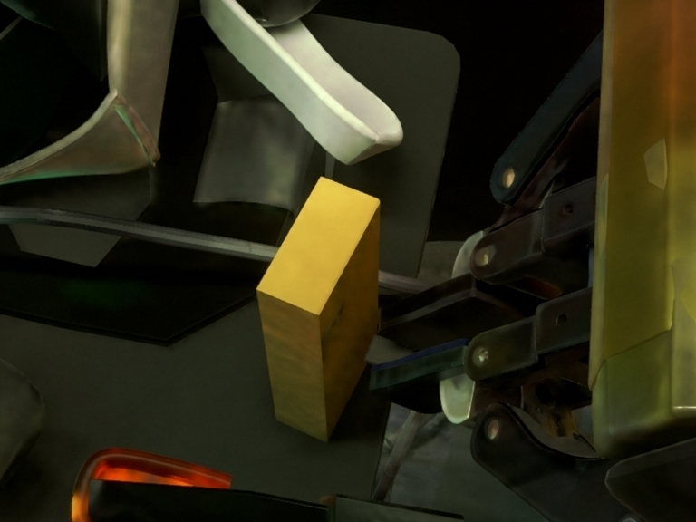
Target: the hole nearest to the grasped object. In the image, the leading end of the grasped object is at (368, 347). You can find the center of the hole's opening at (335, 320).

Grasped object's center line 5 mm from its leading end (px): (386, 354)
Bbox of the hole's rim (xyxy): [327, 304, 343, 338]
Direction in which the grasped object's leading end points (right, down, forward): [-0.94, -0.35, 0.07]
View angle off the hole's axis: 78.0°
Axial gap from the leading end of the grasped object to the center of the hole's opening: 9 mm
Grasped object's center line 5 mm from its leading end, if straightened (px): (386, 355)
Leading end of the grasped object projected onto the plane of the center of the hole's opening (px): (337, 334)

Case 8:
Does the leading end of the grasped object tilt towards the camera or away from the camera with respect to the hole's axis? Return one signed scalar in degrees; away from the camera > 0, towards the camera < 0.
-8.3

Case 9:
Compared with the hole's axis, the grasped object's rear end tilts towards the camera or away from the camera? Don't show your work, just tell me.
Away

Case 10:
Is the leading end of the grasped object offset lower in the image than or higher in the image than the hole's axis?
Lower

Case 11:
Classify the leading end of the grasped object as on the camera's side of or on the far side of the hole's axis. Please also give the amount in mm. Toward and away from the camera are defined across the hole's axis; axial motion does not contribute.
Far side, 8 mm

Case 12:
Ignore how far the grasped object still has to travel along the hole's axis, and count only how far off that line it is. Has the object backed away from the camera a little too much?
Yes
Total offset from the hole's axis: 9 mm
